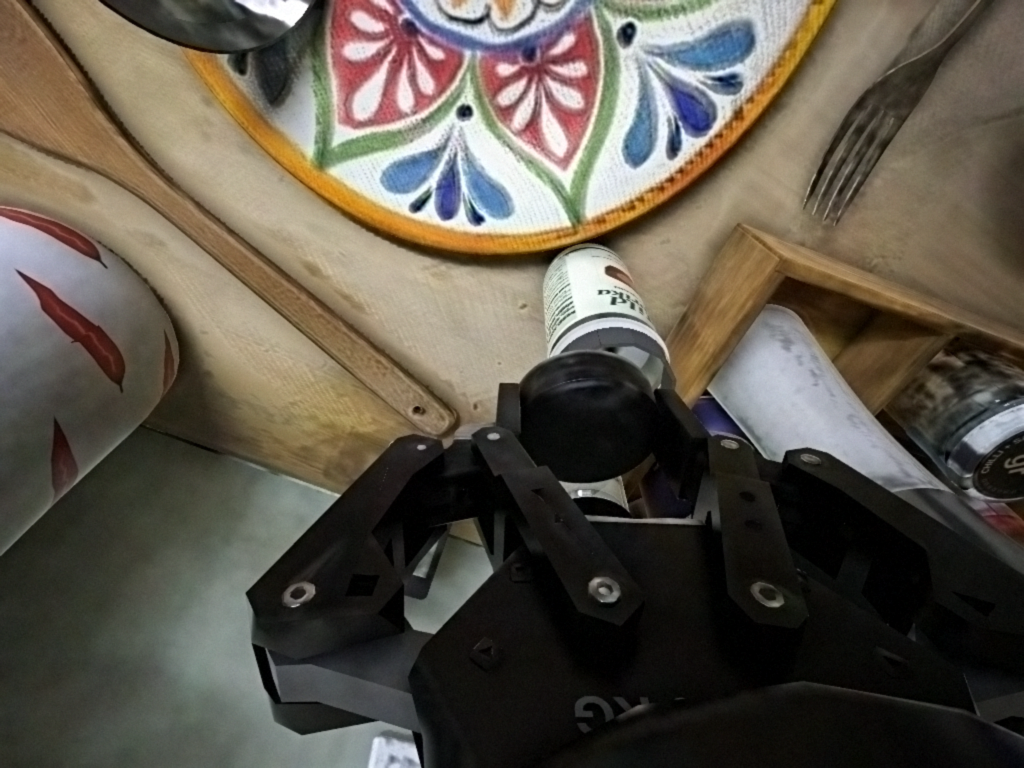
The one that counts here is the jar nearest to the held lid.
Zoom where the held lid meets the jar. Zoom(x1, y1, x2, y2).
zoom(410, 230, 770, 590)
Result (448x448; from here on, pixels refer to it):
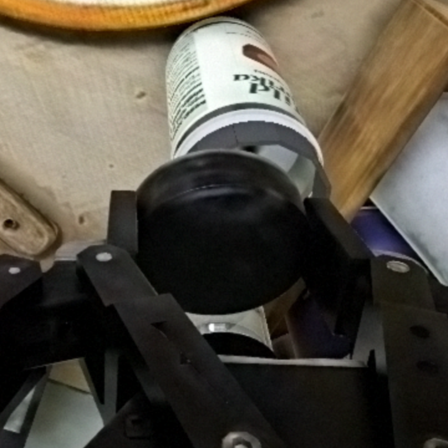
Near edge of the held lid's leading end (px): (197, 150)
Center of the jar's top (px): (253, 205)
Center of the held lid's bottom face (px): (214, 219)

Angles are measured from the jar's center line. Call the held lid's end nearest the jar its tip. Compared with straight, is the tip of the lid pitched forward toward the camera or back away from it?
The tip is pitched forward toward the camera.
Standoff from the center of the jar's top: 2.5 mm
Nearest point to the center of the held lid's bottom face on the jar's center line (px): (254, 210)
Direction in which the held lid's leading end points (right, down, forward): [0.01, -0.62, 0.78]
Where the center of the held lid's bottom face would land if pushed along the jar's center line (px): (213, 214)
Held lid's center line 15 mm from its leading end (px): (220, 255)

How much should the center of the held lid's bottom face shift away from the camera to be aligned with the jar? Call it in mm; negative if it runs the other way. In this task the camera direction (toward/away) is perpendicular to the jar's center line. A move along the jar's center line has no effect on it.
-0.1
